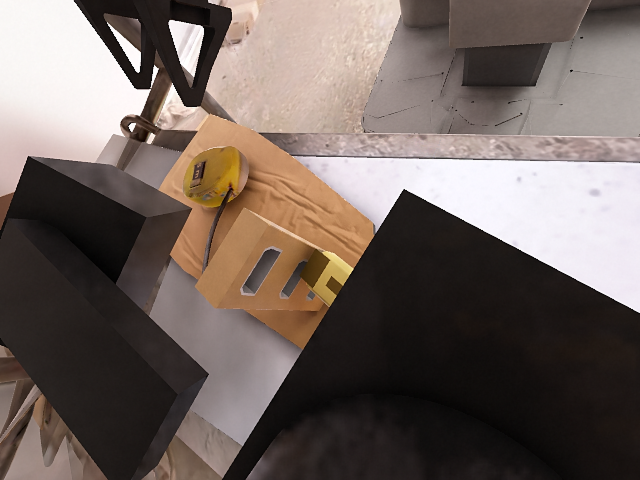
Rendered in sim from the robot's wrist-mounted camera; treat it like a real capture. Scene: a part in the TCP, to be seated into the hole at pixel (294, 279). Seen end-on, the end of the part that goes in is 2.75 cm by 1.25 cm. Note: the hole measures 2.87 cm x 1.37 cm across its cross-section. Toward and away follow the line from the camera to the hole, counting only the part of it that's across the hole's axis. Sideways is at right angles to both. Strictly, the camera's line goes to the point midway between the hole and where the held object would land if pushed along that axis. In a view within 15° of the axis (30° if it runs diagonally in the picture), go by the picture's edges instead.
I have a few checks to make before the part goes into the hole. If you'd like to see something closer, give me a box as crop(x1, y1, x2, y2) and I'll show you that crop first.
crop(250, 210, 360, 320)
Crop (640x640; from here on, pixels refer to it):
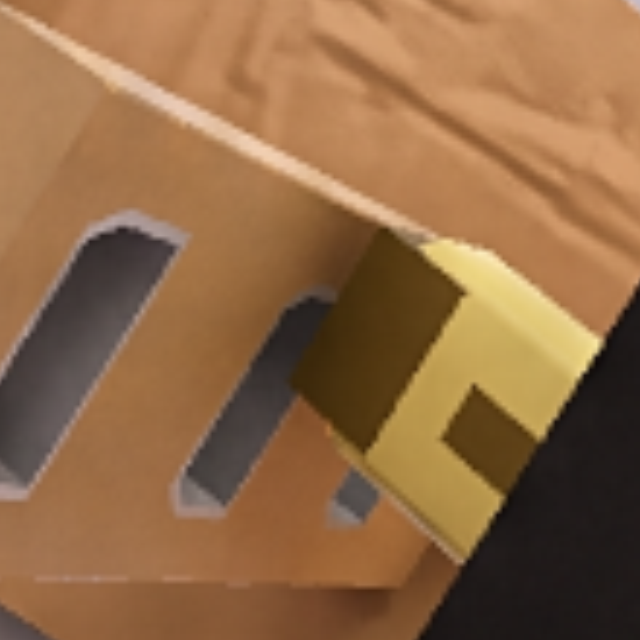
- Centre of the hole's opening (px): (261, 403)
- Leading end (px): (366, 311)
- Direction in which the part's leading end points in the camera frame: [-0.63, -0.48, 0.61]
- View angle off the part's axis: 55°
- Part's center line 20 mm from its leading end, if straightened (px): (497, 403)
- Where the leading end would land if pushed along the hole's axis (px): (340, 292)

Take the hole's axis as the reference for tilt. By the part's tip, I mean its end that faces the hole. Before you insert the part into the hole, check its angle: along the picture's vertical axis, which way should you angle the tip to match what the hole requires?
Down

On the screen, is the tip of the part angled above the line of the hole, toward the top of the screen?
Yes

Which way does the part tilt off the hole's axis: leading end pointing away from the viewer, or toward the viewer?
Away

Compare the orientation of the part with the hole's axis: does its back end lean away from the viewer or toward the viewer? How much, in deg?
Toward, 8°

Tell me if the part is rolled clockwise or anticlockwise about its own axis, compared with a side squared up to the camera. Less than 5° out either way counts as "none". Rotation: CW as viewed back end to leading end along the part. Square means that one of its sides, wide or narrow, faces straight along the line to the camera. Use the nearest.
Anticlockwise

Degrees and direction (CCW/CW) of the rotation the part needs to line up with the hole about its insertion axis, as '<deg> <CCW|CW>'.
7 CW

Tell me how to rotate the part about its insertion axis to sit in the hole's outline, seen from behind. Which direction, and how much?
Clockwise, 7 degrees
